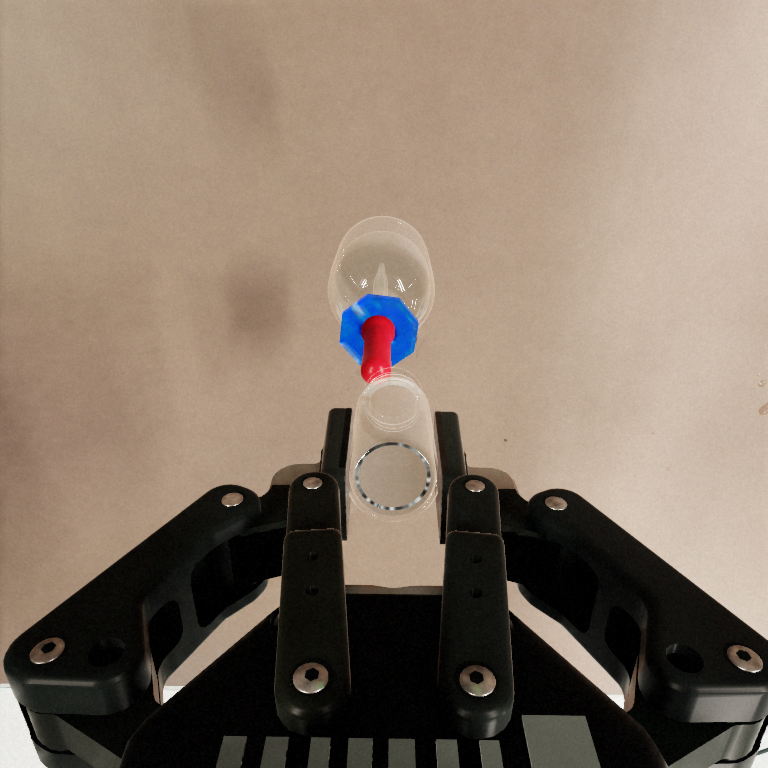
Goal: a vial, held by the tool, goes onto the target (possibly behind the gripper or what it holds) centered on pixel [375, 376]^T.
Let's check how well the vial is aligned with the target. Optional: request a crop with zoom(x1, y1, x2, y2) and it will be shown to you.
zoom(330, 330, 440, 440)
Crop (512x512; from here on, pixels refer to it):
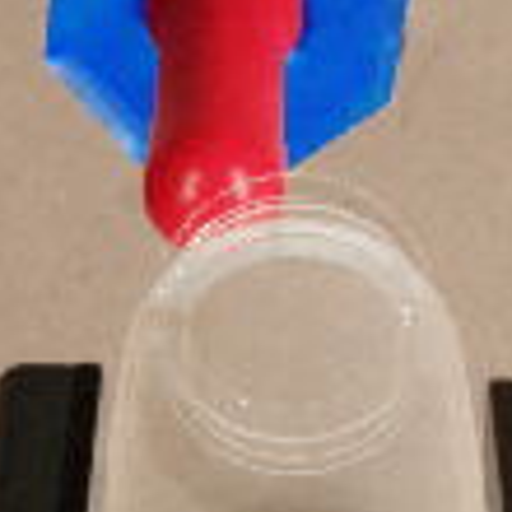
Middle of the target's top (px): (212, 218)
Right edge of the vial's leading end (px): (432, 307)
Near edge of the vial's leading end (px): (297, 170)
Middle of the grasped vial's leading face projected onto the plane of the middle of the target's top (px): (293, 236)
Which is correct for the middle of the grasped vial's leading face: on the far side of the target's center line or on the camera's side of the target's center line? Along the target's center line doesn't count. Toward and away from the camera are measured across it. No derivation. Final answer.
Far side
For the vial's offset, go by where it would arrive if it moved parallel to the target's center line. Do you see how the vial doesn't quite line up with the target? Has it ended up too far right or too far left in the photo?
It's ended up too far right.
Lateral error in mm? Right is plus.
7.1 mm
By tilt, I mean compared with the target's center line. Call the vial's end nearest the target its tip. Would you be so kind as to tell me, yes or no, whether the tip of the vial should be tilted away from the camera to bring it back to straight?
No
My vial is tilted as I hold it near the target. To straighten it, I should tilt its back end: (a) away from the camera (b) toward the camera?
a
